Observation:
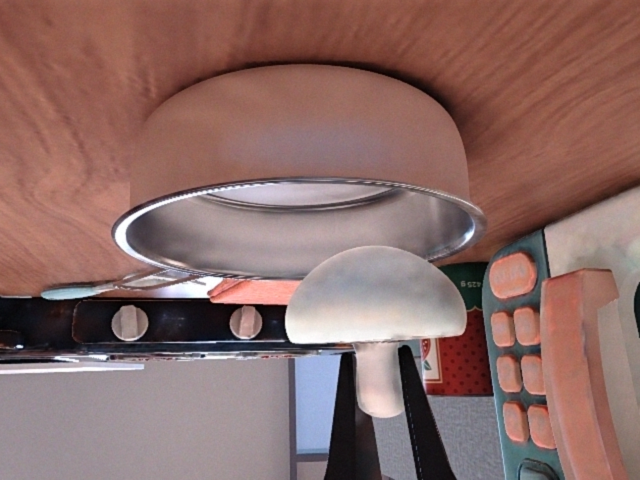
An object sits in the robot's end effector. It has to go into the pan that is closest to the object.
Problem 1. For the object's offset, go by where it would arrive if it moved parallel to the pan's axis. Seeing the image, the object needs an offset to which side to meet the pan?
The left

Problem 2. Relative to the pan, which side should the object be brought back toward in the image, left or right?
Left

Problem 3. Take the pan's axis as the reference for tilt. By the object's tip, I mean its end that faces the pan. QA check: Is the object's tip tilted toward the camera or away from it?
The tip is tilted 5° toward the camera.

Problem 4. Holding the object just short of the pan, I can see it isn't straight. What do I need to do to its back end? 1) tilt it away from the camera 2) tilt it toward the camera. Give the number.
2

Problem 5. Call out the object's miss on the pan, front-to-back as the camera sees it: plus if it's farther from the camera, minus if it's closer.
-7.6 mm
